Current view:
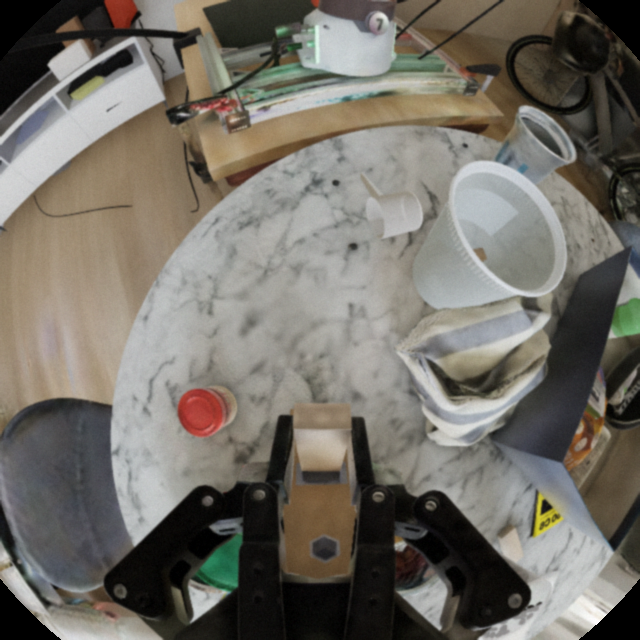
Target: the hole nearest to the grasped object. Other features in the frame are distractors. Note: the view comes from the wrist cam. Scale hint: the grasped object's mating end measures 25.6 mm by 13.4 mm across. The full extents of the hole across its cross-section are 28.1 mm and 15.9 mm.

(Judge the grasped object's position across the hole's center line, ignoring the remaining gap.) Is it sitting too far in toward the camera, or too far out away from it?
Too far out away from it

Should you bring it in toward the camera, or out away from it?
In toward the camera

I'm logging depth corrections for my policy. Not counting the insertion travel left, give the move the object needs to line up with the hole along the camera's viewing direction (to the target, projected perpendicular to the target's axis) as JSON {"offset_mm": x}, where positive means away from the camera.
{"offset_mm": -2.7}

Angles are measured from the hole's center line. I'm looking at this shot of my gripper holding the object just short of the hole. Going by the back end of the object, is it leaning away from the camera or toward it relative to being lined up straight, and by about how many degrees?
Toward the camera, 21°

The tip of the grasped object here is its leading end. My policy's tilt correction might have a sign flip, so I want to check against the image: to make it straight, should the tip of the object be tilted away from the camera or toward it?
The tip should be tilted toward the camera.
